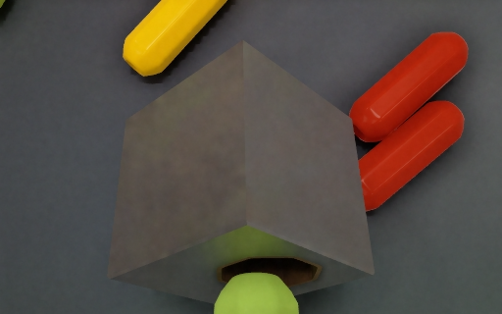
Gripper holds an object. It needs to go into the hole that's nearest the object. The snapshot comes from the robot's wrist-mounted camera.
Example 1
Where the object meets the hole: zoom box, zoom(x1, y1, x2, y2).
zoom(130, 64, 380, 314)
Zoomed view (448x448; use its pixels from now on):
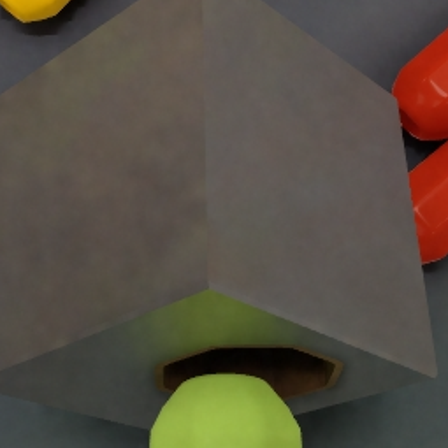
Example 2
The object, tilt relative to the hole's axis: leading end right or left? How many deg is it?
right, 0.9°
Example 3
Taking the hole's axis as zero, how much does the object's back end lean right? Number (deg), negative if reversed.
-0.9
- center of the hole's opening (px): (247, 376)
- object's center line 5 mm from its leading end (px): (224, 426)
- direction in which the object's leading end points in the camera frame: [-0.01, -0.86, 0.51]
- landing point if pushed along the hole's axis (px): (223, 375)
